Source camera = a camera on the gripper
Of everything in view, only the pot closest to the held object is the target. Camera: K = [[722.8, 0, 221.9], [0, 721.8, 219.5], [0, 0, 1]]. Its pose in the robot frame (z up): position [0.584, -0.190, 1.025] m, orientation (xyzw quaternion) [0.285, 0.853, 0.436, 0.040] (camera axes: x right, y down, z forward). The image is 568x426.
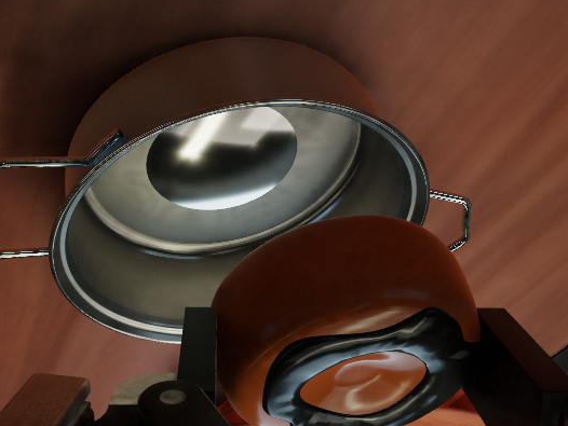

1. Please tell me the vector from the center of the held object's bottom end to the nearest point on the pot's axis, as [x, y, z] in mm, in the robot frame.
[16.1, -5.4, 0.0]

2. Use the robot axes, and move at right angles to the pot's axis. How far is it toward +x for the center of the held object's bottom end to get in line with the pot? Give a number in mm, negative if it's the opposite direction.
16.1

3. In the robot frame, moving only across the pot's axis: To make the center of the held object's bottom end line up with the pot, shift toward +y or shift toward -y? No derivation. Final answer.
-y

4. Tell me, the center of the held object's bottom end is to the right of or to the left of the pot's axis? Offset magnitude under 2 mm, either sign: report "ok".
right

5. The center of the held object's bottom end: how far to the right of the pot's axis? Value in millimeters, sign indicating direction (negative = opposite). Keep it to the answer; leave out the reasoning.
16.9

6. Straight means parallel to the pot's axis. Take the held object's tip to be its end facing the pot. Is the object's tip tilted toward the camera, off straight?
No.

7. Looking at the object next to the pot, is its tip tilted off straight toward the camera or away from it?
Its tip is tilted off away from the camera.

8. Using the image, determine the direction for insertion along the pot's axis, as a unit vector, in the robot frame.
[0.00, 0.00, -1.00]

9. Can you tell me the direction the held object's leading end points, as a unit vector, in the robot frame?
[0.02, 0.06, -1.00]
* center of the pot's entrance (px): (244, 245)
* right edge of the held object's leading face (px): (444, 260)
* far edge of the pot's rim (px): (274, 331)
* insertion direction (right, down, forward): [-0.18, -0.77, 0.62]
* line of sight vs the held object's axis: 56°
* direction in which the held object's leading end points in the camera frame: [-0.16, -0.73, 0.67]
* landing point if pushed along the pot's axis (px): (306, 227)
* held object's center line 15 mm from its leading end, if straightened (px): (345, 347)
